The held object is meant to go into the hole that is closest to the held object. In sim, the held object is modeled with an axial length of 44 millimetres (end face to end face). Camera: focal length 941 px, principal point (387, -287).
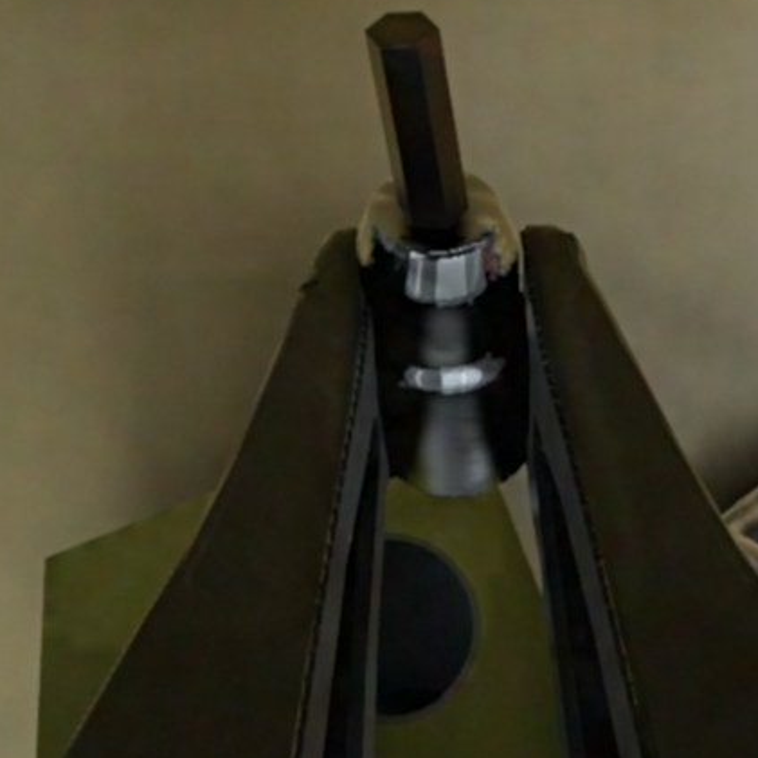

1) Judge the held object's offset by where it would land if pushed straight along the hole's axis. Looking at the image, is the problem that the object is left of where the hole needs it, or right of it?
It's right of it.
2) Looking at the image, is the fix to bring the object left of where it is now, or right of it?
The fix is to bring it left.
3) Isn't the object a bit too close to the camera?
Yes
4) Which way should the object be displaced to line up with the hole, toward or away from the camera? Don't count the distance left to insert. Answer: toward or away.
away
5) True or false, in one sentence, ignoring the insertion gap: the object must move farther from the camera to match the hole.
True, it must move farther from the camera.
